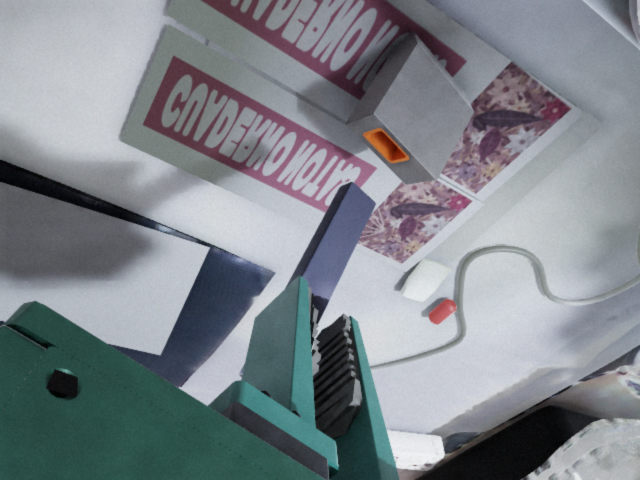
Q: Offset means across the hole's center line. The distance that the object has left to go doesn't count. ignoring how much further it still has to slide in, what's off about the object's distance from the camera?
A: it's too close
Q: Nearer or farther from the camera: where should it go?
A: farther
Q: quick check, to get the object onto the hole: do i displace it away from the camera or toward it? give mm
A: away from the camera, 2.5 mm
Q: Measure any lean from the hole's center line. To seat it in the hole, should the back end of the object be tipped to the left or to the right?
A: left
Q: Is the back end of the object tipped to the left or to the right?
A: right
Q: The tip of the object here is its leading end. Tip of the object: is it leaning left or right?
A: Left.
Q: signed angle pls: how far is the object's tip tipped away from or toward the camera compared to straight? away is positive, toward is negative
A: +8.3°
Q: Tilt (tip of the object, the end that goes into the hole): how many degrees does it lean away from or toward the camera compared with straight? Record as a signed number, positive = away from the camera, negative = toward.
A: 8.3°
